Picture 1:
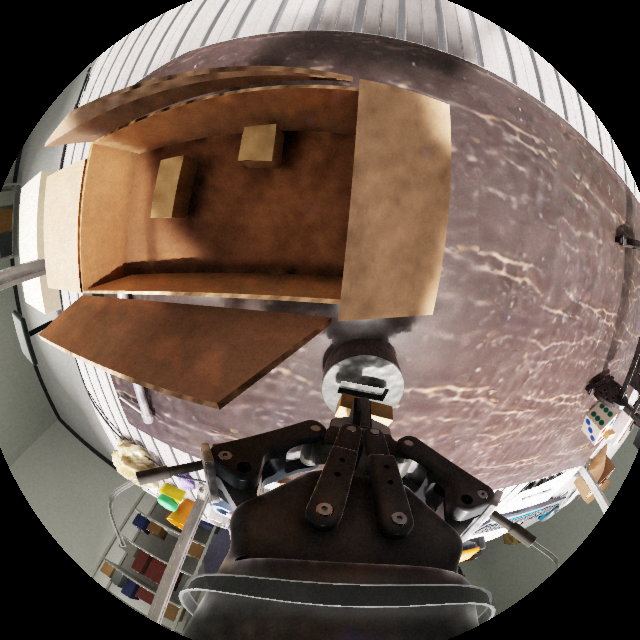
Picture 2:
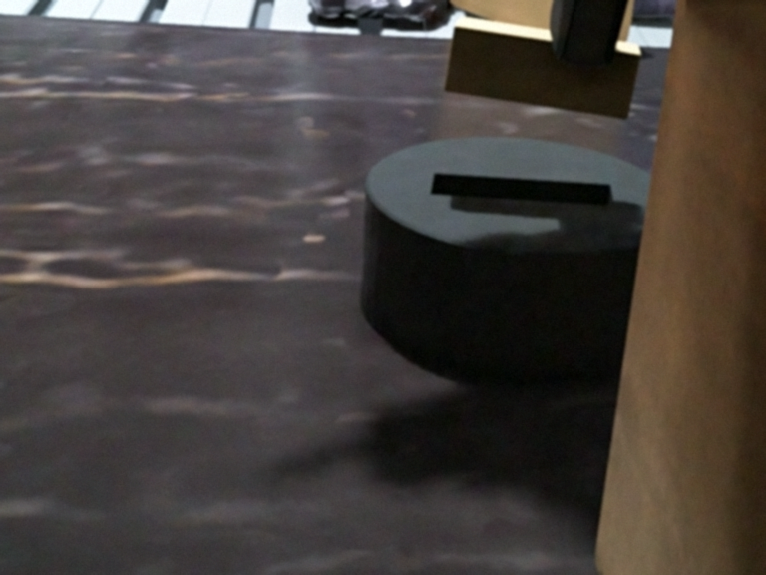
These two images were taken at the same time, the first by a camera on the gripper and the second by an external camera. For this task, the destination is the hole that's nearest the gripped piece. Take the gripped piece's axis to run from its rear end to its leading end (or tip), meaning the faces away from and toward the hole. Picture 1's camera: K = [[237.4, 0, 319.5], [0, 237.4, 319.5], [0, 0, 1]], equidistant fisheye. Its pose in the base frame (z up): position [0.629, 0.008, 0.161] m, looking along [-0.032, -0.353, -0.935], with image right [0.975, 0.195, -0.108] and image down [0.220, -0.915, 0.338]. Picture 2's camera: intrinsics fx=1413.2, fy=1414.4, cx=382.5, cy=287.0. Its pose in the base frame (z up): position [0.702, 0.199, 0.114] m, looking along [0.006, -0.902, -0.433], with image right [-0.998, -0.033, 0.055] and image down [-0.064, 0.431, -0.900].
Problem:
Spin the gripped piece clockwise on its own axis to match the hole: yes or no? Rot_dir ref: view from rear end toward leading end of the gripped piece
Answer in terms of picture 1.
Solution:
No
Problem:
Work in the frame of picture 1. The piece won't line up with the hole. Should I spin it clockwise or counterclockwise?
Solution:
Spin it 3° counterclockwise.
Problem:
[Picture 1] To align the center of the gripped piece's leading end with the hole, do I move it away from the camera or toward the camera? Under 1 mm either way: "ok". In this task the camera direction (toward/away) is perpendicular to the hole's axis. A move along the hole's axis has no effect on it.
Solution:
Away
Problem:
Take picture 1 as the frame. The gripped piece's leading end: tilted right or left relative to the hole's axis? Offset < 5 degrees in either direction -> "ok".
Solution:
Right
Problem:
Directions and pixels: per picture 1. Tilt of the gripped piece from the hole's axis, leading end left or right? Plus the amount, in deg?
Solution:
Right, 6 degrees
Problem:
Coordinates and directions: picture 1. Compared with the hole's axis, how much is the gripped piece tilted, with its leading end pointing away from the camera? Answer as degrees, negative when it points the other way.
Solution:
-4
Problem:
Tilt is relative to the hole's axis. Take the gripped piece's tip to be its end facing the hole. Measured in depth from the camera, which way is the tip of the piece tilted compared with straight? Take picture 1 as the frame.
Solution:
Toward the camera
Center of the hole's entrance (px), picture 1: (363,391)
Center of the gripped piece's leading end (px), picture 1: (365,405)
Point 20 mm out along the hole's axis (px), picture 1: (364,406)
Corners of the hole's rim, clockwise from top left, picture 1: (341,379), (389,389), (383,401), (337,392)
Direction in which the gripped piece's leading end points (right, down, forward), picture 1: [0.21, -0.41, 0.89]
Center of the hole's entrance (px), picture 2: (522,189)
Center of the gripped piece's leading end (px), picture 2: (536,100)
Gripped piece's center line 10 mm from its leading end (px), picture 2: (544,56)
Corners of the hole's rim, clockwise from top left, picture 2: (430,172), (610,183), (617,206), (430,194)
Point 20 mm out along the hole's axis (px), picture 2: (530,107)
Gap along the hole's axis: 23.1 mm
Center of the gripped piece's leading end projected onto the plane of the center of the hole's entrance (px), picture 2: (526,195)
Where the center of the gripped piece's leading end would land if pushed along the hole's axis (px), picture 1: (363,387)
